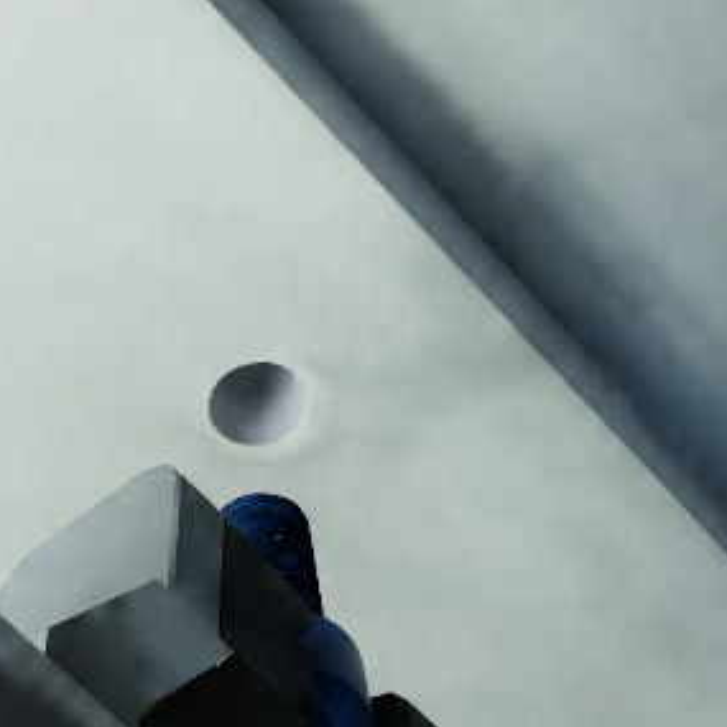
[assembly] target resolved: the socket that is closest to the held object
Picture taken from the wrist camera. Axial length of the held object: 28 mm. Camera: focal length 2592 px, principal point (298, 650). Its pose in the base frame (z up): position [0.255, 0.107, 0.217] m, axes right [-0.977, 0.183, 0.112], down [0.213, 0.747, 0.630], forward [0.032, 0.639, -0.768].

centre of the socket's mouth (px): (258, 405)
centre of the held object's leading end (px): (259, 531)
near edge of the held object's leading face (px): (252, 488)
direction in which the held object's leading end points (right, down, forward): [-0.08, -0.57, 0.82]
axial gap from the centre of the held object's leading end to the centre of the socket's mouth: 30 mm
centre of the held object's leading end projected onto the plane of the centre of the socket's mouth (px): (225, 331)
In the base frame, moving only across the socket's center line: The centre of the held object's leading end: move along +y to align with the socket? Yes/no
yes
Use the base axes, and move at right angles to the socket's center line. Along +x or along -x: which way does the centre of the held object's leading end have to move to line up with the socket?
-x
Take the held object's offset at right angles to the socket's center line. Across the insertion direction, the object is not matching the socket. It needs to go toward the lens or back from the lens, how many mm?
Back from the lens, 8 mm.
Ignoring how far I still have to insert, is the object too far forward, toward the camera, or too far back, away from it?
It's too far forward.
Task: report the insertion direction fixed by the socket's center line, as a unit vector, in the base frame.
[0.00, 0.00, -1.00]
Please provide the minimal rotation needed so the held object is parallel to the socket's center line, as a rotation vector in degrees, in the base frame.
[-5, -1, 0]
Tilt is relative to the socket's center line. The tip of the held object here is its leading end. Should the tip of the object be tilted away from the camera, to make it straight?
No
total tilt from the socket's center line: 5°
